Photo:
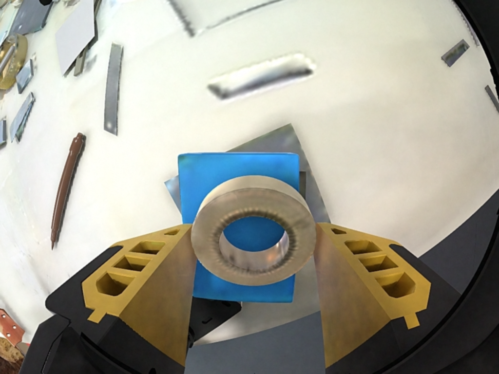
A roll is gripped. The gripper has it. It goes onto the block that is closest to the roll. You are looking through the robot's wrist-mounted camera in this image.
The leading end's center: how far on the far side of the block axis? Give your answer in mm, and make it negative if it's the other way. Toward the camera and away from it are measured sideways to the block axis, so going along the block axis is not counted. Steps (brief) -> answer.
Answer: Leading end at (253, 228), block at (240, 240)
Gap along the axis ≈ 19.4 mm
Pushed straight on, it lands at (253, 215)
Its miss has a component of 26.0 px towards the camera
Scale that way ≈ 1.64 px/mm
Offset = 26.0 / 1.64 = 15.9 mm
Final answer: -15.9
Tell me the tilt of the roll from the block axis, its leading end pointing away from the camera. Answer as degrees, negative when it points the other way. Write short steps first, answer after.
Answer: If it were straight, the roll would be seen about 22° from end-on
It's seen about 36° from end-on
Its rear end leans 36 - 22 = 14° away from the camera, so its leading end points towards the camera
Final answer: -14
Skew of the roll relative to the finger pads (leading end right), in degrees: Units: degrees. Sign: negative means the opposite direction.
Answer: -1
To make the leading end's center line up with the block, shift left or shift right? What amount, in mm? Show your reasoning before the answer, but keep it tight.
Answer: Leading end at (253, 228), block at (240, 240)
Gap along the axis ≈ 19.4 mm
Pushed straight on, it lands at (253, 215)
Its miss has a component of 11.5 px right
Scale that way ≈ 1.78 px/mm
Offset = 11.5 / 1.78 = 6.5 mm
Final answer: left, 6.5 mm
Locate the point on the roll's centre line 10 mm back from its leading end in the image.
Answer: (254, 241)
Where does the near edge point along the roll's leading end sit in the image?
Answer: (256, 174)
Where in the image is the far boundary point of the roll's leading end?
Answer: (251, 268)
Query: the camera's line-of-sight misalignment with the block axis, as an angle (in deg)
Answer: 25°
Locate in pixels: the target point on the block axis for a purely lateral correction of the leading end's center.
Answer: (239, 257)
